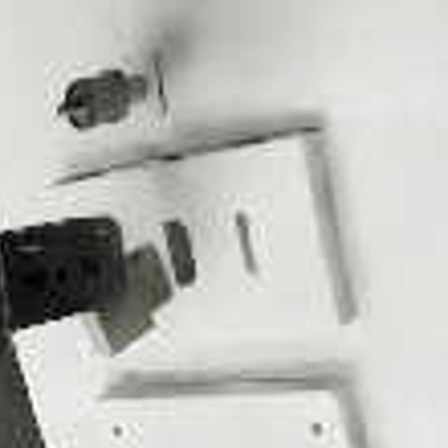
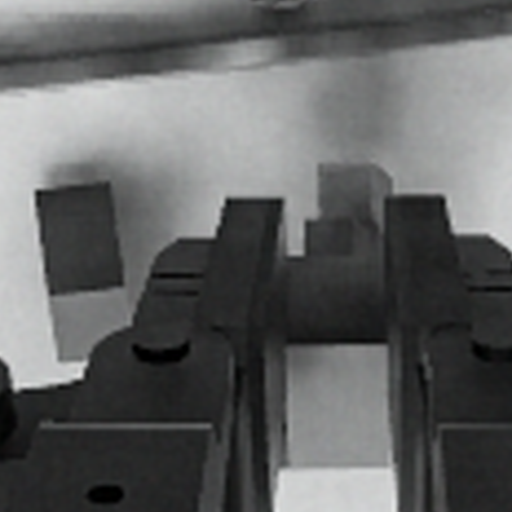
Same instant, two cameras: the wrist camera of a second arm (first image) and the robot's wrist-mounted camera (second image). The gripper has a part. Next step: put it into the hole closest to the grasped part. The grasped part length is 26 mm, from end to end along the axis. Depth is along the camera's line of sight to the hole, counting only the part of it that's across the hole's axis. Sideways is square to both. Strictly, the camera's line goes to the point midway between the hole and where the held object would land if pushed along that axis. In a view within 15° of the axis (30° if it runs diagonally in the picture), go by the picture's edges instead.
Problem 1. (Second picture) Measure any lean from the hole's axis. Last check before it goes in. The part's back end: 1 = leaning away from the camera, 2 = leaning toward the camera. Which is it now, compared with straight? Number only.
1

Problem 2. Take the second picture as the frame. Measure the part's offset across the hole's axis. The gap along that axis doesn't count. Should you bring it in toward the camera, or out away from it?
In toward the camera

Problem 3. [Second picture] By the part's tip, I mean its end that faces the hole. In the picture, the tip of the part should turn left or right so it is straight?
left

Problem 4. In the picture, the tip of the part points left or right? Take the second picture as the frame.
right

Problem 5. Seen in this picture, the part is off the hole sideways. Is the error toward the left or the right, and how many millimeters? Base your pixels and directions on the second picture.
Toward the left, 5.0 mm

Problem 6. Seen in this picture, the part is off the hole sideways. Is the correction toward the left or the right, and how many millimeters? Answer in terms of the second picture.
Toward the right, 5.0 mm

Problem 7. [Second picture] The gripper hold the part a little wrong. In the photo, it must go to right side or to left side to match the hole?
Right side
